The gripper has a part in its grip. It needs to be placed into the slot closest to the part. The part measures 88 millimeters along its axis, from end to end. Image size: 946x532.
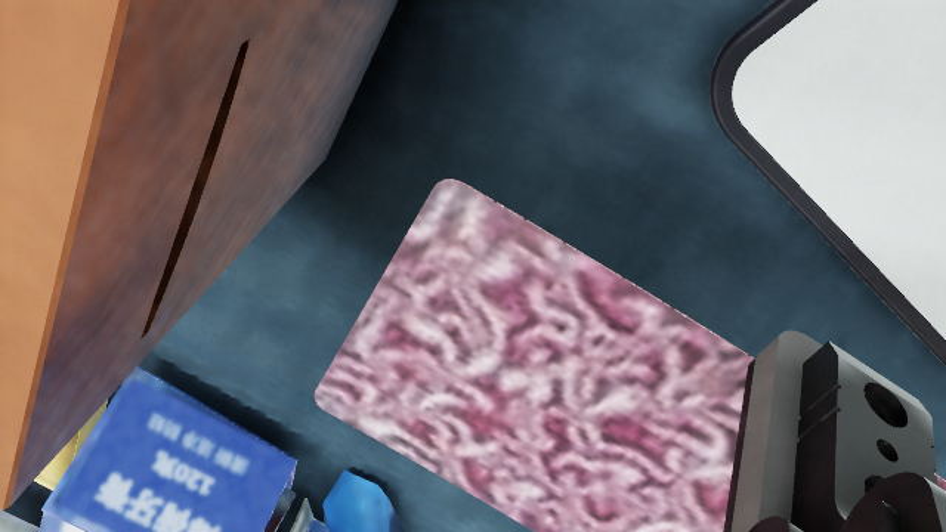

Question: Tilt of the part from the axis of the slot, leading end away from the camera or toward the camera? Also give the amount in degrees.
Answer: Toward, 0.5°

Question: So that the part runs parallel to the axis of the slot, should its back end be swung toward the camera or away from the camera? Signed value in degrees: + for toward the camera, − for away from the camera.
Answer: 0.5

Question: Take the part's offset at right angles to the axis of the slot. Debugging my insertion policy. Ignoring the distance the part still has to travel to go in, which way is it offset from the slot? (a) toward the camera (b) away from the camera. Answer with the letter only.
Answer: b

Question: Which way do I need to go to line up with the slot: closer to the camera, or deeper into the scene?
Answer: Closer to the camera.

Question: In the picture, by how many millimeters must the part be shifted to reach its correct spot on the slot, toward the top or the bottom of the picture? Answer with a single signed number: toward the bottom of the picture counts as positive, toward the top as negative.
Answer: +2 mm

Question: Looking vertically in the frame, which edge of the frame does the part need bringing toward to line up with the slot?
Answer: The bottom edge
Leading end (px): (369, 298)
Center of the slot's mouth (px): (192, 205)
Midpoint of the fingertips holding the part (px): (695, 499)
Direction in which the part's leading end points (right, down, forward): [-0.85, -0.52, -0.05]
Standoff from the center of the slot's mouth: 28 mm
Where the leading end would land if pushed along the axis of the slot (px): (215, 204)
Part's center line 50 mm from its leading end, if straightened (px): (640, 465)
